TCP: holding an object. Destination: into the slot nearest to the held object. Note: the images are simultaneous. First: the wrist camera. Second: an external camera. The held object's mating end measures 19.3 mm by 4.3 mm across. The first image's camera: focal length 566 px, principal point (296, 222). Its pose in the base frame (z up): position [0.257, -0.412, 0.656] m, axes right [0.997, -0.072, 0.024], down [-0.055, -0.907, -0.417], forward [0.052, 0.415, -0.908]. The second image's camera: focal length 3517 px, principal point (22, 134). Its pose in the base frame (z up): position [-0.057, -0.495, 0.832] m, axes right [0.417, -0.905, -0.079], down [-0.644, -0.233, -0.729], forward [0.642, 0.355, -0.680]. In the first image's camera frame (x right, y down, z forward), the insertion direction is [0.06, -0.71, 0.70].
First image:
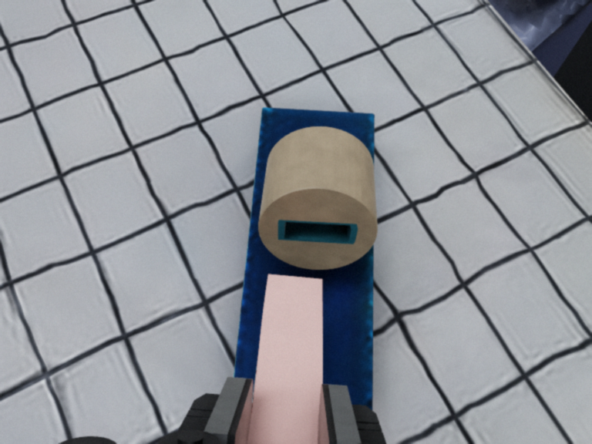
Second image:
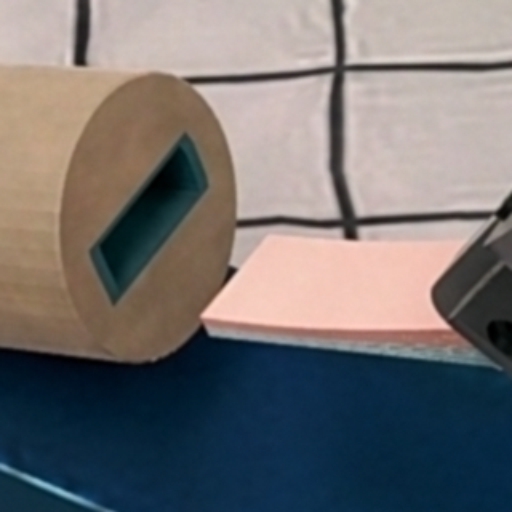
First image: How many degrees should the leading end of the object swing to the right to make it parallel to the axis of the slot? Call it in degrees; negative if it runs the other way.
0
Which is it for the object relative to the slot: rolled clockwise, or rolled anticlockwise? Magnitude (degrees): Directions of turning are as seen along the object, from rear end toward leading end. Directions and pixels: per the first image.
1° clockwise
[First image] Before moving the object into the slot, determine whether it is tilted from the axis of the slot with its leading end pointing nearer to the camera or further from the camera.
further
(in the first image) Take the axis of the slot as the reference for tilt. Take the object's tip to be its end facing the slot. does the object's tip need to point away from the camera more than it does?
no
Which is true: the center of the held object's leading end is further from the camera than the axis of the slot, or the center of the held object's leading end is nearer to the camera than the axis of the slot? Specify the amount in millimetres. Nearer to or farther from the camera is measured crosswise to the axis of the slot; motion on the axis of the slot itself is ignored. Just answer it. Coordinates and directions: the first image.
5.3 mm further
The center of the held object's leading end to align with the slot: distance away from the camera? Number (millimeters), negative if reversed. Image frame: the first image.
-5.3
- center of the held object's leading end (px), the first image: (295, 279)
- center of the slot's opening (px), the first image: (317, 232)
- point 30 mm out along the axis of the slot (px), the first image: (314, 299)
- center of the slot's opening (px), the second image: (150, 217)
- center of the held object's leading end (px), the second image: (238, 284)
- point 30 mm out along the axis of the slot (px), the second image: (317, 232)
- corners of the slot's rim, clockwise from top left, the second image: (181, 143), (201, 189), (119, 292), (97, 245)
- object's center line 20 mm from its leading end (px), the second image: (350, 289)
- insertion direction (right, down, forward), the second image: [-0.76, -0.05, 0.64]
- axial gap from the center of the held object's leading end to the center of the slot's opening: 18.1 mm
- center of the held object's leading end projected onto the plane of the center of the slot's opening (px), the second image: (139, 274)
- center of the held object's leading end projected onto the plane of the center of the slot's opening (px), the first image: (298, 241)
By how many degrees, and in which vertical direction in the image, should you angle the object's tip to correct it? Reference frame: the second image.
3° up
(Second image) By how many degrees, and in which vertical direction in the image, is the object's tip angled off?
3° down
